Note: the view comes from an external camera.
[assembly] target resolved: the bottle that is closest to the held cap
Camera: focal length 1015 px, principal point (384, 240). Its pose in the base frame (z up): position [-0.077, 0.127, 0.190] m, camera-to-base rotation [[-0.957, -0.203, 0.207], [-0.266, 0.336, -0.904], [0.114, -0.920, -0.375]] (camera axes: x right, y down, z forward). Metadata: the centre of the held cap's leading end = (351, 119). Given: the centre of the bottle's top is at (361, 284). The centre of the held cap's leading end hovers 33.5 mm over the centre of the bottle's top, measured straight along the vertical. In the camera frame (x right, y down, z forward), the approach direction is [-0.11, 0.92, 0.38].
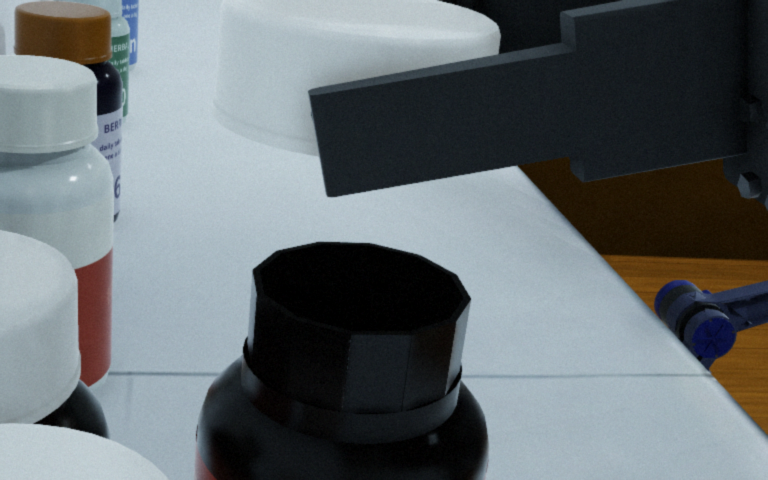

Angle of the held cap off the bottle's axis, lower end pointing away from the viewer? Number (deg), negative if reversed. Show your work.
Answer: If it were straight, the held cap would be seen about 74° from end-on
It's seen about 75° from end-on
Its upper end leans 75 - 74 = 1° away from the viewer, so its lower end points toward the viewer
Answer: -1
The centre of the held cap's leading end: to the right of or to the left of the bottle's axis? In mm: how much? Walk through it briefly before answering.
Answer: Lower end at (351, 119), bottle at (361, 284)
Gap along the axis ≈ 33.5 mm
Pushed straight on, it lands at (333, 293)
Its miss has a component of 26.8 px to the left
Scale that way ≈ 5.3 px/mm
Offset = 26.8 / 5.3 = 5.1 mm
Answer: 5.1 mm left
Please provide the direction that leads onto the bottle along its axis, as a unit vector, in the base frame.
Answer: [0.00, 0.00, -1.00]
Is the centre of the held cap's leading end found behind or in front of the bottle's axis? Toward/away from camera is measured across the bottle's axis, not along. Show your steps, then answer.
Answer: Lower end at (351, 119), bottle at (361, 284)
Gap along the axis ≈ 33.5 mm
Pushed straight on, it lands at (333, 293)
Its miss has a component of 12.4 px toward the viewer
Scale that way ≈ 2.24 px/mm
Offset = 12.4 / 2.24 = 5.5 mm
Answer: in front
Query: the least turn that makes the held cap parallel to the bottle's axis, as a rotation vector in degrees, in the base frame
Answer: [-1, -1, 0]
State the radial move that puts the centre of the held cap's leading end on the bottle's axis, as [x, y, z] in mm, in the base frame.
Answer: [-3.5, -6.6, 0.0]
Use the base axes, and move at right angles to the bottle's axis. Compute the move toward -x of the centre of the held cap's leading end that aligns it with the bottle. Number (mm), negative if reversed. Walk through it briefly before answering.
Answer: Move to the right ≈ 5.1 mm, along [-0.97, -0.25, 0.00]
Move away from the viewer ≈ 5.5 mm, along [0.25, -0.97, 0.00]
x: 5.1 × -0.97 + 5.5 × 0.25 = -3.6 mm
Answer: 3.6
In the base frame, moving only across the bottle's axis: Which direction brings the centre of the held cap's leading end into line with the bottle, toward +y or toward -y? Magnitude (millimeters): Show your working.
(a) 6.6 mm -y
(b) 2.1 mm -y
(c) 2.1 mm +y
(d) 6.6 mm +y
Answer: Move to the right ≈ 5.1 mm, along [-0.97, -0.25, 0.00]
Move away from the viewer ≈ 5.5 mm, along [0.25, -0.97, 0.00]
y: 5.1 × -0.25 + 5.5 × -0.97 = -6.6 mm
Answer: a
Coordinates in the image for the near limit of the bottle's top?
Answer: (357, 334)
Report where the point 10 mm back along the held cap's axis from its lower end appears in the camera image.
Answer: (357, 63)
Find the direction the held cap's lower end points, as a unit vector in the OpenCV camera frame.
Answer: [-0.11, 0.93, 0.36]
